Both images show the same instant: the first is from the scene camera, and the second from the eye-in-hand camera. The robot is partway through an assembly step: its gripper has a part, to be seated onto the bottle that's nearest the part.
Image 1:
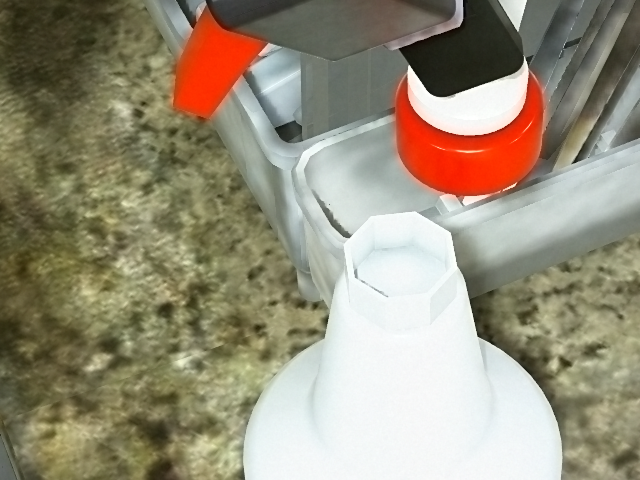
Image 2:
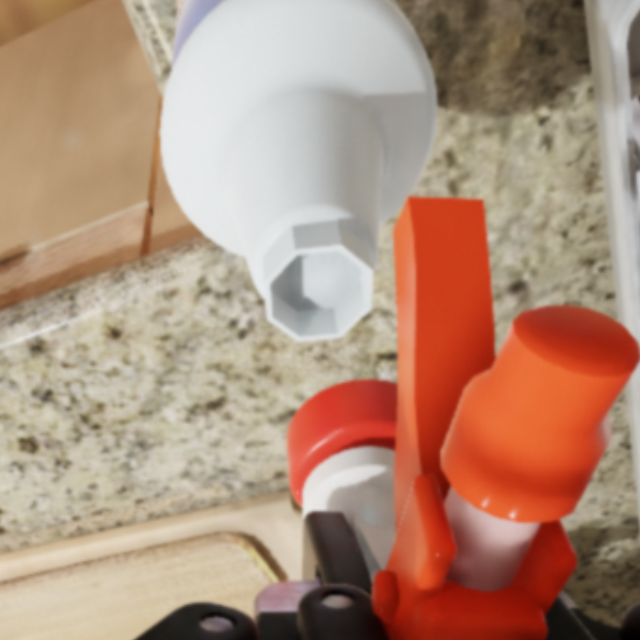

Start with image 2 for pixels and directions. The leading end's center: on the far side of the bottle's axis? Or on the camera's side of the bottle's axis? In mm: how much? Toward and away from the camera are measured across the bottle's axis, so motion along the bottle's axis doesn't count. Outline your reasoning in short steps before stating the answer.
Image 2: leading end at (358, 436), bottle at (318, 295)
Image 1: leading end at (468, 138), bottle at (400, 256)
Let g be the gap along the axis, d the offset away from image 2's camera, and s the offset to the right in image 2
s ≈ 4.0 mm
In image 2 it looks 32.6 mm out along the axis: 0.55 g + 0.84 d - 0.01 s = 32.6
In image 1 it looks 15.8 mm across the axis (right is positive): 0.97 d - 0.25 s = 15.8
Solving: g = 32.9 mm, d = 17.3 mm
Final answer: far side, 17.3 mm
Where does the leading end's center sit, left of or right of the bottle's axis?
right
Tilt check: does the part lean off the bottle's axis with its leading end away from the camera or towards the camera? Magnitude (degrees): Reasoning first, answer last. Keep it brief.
Leading end at (358, 436)
50 mm back along its center line: (386, 610)
If it were straight, that would be at (386, 612)
The difference has a component of 1.7 px towards the camera
At about 3.05 px/mm, that's 1.7 / 3.05 = 0.6 mm
Its back end leans asin(0.6 / 50) = 1° that way, so its leading end points away from the camera
Final answer: away, 1°
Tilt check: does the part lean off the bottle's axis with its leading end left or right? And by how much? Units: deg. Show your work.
Leading end at (358, 436)
50 mm back along its center line: (386, 610)
If it were straight, that would be at (386, 612)
The difference has a component of 0.3 px left
At about 5.36 px/mm, that's 0.3 / 5.36 = 0.1 mm
Its back end leans asin(0.1 / 50) = 0° that way
Final answer: 0°
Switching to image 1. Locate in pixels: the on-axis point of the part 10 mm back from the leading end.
(469, 110)
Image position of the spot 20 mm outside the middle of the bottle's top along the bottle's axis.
(399, 204)
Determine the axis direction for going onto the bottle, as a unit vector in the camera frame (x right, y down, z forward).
[0.03, 0.60, 0.80]
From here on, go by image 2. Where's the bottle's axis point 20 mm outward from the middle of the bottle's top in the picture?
(325, 345)
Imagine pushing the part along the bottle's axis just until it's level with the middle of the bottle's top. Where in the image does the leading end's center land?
(343, 350)
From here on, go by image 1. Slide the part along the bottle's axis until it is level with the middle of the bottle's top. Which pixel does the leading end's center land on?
(466, 227)
